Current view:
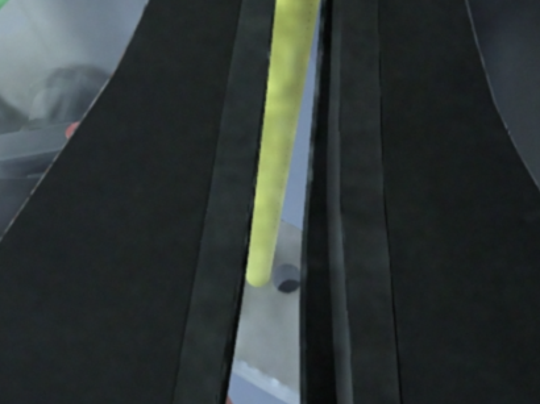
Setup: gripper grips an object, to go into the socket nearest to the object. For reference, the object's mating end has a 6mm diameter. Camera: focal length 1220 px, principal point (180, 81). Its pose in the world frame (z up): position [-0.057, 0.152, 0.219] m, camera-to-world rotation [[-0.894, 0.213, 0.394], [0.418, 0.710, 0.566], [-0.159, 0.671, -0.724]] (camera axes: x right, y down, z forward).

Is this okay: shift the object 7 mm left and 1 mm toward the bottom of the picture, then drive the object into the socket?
No. That move goes the wrong way. Tilt the object's tail end 6.1 deg left and 2.6 deg toward the top of the picture, pivoting on its leading end. Shift the object 7 mm right and 1 mm toward the bottom of the picture. Then guide it straight in.

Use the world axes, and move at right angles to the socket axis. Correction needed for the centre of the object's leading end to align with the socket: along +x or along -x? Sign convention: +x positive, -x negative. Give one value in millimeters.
-7

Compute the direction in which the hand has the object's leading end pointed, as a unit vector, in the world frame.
[0.41, 0.79, -0.45]

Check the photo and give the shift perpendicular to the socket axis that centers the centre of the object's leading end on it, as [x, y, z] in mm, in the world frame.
[-6.5, 2.4, -0.1]

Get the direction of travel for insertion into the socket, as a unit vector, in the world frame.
[0.31, 0.85, -0.43]

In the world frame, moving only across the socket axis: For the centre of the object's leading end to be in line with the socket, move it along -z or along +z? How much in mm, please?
0 mm

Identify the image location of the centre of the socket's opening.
(287, 278)

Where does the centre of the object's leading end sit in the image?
(257, 274)

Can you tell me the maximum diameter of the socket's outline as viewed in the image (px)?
30 px

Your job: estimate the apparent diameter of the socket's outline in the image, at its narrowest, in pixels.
29 px

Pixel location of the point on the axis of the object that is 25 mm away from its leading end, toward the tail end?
(260, 252)

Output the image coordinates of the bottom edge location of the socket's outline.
(287, 293)

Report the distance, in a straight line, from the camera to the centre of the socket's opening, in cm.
30.0 cm

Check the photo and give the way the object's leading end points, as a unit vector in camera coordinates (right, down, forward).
[0.03, 0.34, 0.94]

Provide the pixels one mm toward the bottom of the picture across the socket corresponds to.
4.1

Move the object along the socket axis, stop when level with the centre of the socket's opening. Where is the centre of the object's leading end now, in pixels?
(258, 276)
